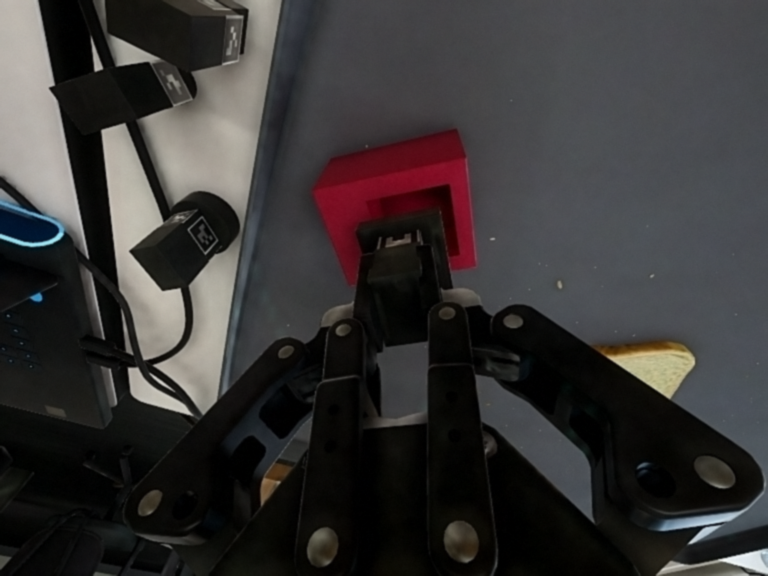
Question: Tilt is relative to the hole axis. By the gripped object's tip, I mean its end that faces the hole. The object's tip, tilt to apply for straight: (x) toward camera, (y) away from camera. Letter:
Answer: x
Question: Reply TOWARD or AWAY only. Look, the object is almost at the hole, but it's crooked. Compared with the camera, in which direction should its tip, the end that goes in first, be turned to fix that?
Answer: TOWARD
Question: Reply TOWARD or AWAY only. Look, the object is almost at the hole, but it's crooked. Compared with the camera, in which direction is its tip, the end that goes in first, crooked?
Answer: AWAY
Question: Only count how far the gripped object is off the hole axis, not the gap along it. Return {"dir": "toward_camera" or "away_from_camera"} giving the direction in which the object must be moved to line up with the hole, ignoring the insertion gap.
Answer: {"dir": "toward_camera"}
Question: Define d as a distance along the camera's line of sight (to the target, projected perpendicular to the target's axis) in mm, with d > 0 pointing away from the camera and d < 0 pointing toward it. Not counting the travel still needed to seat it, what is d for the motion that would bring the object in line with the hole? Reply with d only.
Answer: -8.9
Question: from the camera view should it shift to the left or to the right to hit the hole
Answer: to the right
